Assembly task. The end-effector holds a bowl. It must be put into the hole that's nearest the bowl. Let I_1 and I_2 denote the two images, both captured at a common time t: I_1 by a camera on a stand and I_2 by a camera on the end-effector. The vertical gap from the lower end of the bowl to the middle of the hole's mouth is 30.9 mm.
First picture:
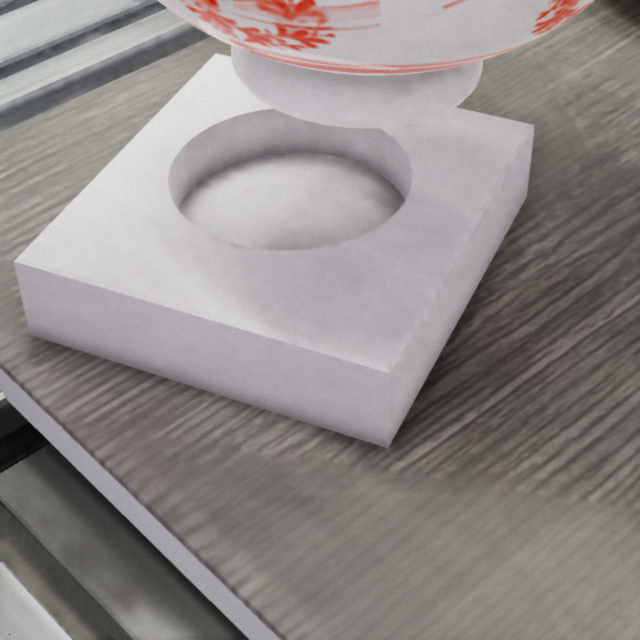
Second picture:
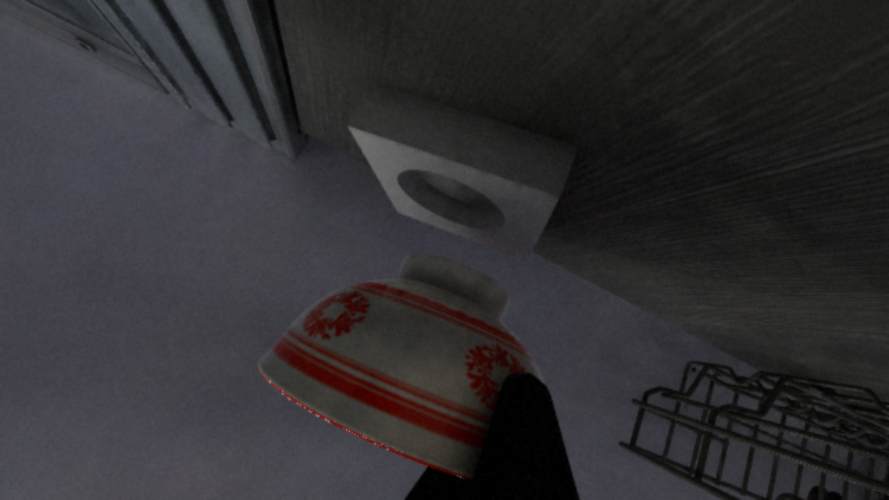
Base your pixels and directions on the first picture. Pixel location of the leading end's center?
[355, 68]
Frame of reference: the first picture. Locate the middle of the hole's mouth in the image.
[290, 173]
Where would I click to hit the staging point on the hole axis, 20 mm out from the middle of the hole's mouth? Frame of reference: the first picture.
[287, 95]
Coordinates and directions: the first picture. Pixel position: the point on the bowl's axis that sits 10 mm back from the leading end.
[358, 22]
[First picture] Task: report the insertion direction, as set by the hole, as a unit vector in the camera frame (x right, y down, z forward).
[0.02, 0.74, 0.67]
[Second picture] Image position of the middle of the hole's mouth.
[450, 202]
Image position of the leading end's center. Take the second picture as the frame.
[457, 277]
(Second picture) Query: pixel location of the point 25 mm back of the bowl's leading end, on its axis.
[436, 331]
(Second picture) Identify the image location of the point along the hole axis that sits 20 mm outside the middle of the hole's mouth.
[433, 241]
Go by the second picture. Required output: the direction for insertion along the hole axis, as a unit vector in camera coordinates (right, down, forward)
[0.39, -0.90, 0.21]
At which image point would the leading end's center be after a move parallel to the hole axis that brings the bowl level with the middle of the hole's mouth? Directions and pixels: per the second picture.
[483, 215]
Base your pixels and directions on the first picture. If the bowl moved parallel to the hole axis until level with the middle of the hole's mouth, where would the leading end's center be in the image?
[355, 194]
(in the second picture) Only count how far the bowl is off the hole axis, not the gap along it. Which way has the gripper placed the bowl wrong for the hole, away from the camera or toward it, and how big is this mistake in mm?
Toward the camera, 1.4 mm.
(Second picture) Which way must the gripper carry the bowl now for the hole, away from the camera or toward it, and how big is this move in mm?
Away from the camera, 1.4 mm.
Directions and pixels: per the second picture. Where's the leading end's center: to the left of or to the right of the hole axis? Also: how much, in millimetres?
16.1 mm right
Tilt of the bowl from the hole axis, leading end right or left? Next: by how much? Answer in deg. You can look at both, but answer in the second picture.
1° left
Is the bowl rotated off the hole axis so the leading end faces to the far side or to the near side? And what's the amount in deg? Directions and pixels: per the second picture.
4° to the far side
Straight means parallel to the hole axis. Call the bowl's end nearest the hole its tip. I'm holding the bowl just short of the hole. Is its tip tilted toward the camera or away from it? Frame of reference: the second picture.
Away from the camera.
